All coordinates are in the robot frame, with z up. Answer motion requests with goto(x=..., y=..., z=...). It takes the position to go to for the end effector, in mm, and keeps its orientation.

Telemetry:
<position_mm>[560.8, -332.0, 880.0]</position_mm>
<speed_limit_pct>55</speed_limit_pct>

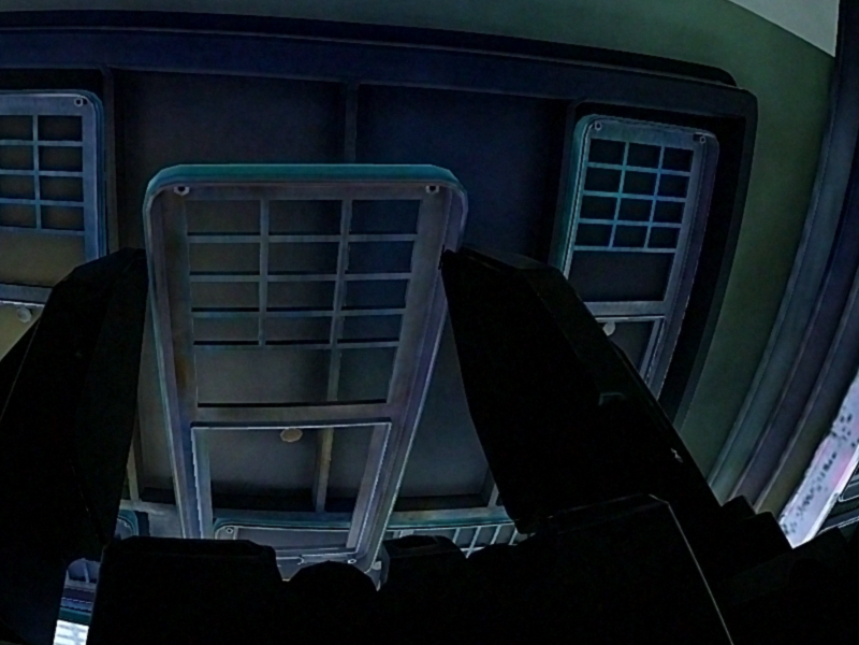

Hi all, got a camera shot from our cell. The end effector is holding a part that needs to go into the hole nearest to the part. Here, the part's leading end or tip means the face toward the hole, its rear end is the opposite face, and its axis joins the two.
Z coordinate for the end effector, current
880.0 mm
